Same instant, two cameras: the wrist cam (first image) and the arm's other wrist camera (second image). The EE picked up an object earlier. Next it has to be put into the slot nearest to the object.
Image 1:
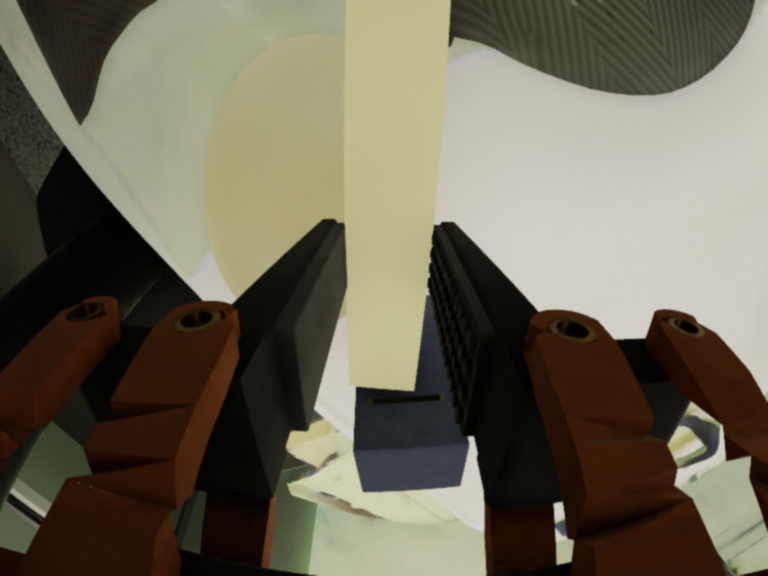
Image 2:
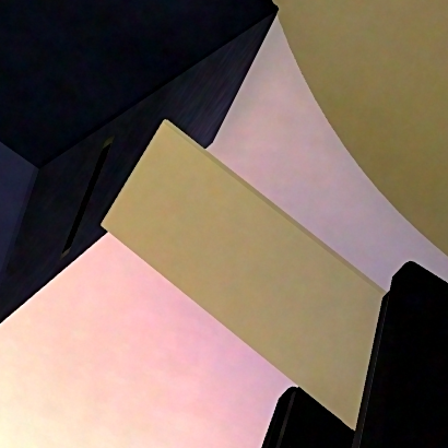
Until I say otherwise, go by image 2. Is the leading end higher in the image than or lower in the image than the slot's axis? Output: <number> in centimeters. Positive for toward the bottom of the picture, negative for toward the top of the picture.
-0.85

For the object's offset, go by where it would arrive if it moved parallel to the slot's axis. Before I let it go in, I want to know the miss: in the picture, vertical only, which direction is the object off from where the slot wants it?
Up

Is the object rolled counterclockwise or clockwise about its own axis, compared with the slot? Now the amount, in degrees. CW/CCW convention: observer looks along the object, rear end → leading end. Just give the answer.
Clockwise, 6 deg

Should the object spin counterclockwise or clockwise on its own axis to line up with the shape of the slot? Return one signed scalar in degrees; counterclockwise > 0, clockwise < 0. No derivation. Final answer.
+6

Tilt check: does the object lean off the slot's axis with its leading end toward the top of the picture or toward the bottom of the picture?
Up

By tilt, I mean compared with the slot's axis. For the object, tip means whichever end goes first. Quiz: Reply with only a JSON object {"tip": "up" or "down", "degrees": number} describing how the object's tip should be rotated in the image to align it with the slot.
{"tip": "down", "degrees": 4}

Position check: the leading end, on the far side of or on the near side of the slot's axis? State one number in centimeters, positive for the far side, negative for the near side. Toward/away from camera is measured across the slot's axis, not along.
-0.42

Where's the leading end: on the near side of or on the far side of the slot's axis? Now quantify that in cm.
Near side, 0.42 cm

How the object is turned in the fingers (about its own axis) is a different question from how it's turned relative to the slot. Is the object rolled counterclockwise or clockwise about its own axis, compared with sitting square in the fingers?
Clockwise

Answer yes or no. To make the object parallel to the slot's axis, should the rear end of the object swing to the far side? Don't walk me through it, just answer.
No

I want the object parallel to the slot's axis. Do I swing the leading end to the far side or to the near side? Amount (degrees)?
Far side, 3 deg

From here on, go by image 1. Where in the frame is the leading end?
[381, 387]

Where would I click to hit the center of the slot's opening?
[406, 399]

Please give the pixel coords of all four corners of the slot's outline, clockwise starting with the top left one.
[372, 398], [439, 394], [440, 400], [372, 404]

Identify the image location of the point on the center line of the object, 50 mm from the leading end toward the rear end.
[386, 275]

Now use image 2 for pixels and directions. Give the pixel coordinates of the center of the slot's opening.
[85, 201]

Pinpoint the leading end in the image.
[131, 174]

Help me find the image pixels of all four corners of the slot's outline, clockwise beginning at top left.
[102, 148], [111, 142], [70, 246], [61, 253]

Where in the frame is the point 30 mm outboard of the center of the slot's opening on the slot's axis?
[221, 296]

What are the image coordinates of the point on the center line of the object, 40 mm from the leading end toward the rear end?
[314, 320]

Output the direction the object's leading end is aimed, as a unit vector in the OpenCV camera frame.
[-0.77, -0.63, 0.11]

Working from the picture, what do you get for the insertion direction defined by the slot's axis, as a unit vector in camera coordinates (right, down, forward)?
[-0.81, -0.57, 0.17]

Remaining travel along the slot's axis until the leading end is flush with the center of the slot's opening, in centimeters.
0.53 cm

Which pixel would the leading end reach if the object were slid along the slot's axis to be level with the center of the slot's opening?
[107, 157]

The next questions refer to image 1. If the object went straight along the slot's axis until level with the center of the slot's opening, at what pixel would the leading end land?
[382, 396]

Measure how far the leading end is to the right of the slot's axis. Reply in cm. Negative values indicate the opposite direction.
-0.92
